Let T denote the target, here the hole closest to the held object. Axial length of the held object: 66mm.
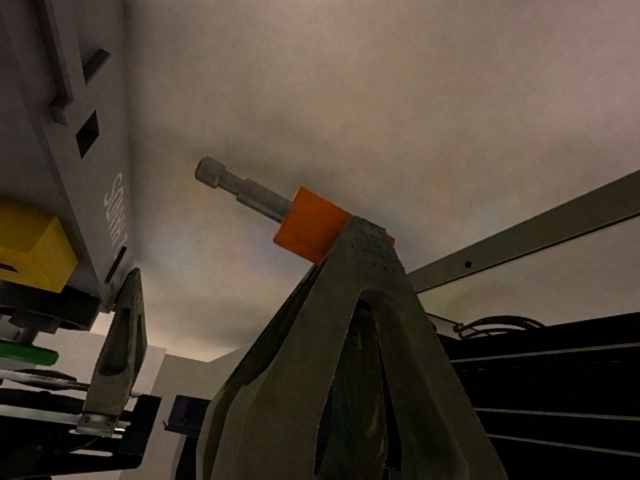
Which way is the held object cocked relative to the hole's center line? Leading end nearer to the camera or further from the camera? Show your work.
If it were straight, the held object would be seen about 87° from end-on
It's seen about 76° from end-on
Its back end leans 87 - 76 = 11° nearer to the camera, so its leading end points further from the camera
So: further
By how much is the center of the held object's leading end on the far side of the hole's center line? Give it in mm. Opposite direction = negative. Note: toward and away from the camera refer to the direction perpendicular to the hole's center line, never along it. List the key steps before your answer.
Leading end at [200, 166], hole at [88, 134]
Gap along the axis ≈ 26.4 mm
Pushed straight in, it lands at [99, 124]
Its miss has a component of 7.0 px further from the camera
Scale that way ≈ 1.59 px/mm
Offset = 7.0 / 1.59 = 4.4 mm
So: 4.4
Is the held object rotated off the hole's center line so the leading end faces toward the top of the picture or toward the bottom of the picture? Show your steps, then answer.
Leading end at [200, 166]
30 mm back along its center line: [290, 215]
If it were straight, that would be at [292, 204]
The difference has a component of 10.3 px toward the bottom of the picture
At about 3.12 px/mm, that's 10.3 / 3.12 = 3.3 mm
Its back end leans asin(3.3 / 30) = 6° that way, so its leading end points toward the top of the picture
So: up
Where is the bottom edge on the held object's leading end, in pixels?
[194, 178]
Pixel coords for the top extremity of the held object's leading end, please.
[206, 154]
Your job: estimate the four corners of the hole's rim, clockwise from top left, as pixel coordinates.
[95, 108], [99, 134], [81, 159], [75, 135]
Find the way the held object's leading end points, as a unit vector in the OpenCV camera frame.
[-0.87, -0.46, -0.19]
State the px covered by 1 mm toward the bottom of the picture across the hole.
4.0
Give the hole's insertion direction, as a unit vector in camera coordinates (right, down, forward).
[-0.87, -0.33, -0.35]
